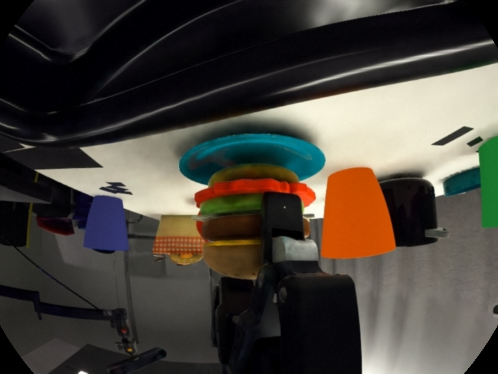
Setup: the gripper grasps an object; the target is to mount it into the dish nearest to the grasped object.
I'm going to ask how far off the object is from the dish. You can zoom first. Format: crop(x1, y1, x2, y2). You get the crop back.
crop(120, 100, 330, 310)
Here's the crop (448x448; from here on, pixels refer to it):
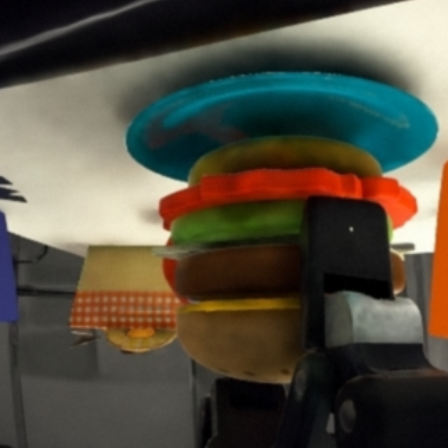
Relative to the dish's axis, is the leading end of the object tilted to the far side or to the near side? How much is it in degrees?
5° to the far side
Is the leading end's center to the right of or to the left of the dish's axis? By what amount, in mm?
0 mm
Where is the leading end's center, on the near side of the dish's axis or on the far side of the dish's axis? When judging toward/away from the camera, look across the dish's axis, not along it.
Far side
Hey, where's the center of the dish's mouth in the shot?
(283, 153)
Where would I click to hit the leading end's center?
(285, 171)
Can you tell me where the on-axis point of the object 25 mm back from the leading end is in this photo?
(287, 247)
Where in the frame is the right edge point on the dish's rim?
(420, 148)
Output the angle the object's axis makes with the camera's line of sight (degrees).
69
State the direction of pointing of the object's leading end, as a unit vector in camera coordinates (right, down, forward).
[-0.02, -0.95, 0.32]
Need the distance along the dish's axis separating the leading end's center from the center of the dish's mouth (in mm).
5
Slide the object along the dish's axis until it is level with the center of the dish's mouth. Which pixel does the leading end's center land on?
(285, 157)
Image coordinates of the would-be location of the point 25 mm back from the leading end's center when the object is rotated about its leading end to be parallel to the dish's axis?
(289, 248)
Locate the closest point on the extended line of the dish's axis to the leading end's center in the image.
(284, 167)
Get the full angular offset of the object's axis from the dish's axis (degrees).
5
